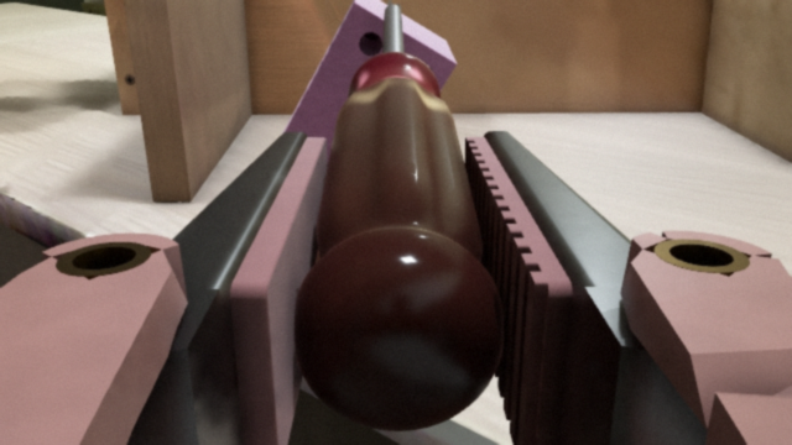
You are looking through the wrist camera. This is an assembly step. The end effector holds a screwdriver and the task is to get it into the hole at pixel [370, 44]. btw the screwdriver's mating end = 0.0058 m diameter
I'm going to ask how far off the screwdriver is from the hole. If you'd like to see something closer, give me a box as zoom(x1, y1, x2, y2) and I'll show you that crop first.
zoom(300, 0, 430, 130)
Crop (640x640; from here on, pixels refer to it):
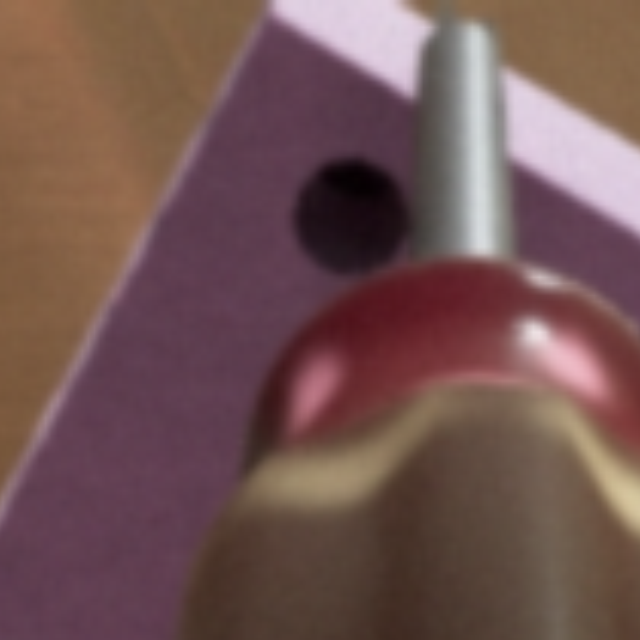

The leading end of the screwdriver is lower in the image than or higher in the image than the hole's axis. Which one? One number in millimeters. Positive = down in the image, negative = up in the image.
-15.2

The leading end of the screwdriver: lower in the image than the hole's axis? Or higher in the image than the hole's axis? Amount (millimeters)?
Higher, 15.2 mm

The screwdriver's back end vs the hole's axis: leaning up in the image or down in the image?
Down

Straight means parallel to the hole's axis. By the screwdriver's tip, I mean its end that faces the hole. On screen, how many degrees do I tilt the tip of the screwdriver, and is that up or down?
4°, down

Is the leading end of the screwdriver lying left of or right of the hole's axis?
Right

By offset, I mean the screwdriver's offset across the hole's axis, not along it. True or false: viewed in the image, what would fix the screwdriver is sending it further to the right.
False

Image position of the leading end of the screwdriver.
x=459, y=37

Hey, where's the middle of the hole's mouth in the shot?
x=351, y=218

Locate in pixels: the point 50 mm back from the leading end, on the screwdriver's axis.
x=462, y=200

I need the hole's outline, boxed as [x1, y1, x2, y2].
[294, 160, 407, 276]

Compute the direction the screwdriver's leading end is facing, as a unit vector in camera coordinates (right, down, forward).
[-0.01, -0.47, 0.88]

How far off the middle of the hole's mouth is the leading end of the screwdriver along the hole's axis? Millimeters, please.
Unclear when looking along the axis: roughly 4 to 32 mm. A look from the side would help.

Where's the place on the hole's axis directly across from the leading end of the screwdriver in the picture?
x=346, y=254

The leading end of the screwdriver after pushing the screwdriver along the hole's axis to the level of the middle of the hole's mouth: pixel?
x=458, y=13
